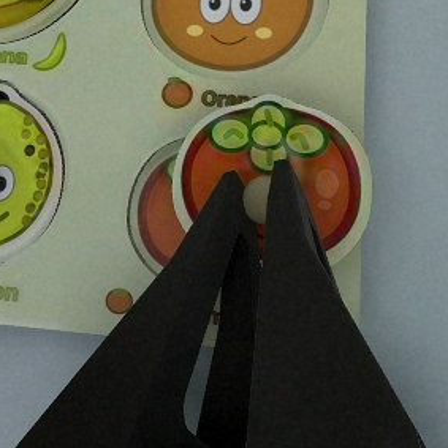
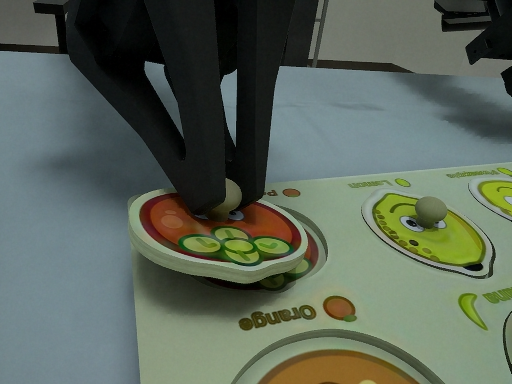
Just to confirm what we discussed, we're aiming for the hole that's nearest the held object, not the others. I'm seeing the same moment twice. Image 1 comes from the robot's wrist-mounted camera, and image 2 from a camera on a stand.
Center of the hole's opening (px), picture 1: (218, 213)
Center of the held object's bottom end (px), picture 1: (269, 183)
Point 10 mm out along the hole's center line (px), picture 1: (214, 215)
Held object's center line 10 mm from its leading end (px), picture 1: (261, 188)
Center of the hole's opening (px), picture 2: (252, 239)
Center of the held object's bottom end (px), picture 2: (221, 231)
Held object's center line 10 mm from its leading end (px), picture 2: (228, 202)
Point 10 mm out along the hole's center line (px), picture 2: (255, 217)
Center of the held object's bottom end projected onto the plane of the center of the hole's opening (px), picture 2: (219, 265)
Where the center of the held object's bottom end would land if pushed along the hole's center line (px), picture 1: (270, 183)
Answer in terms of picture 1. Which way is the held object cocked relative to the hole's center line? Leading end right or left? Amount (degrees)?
11° right
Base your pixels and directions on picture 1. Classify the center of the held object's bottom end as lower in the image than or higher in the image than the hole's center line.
Higher
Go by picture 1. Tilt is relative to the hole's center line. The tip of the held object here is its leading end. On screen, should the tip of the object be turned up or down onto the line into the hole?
down
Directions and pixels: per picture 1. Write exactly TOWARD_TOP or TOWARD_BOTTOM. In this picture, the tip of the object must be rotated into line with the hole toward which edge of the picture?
TOWARD_BOTTOM
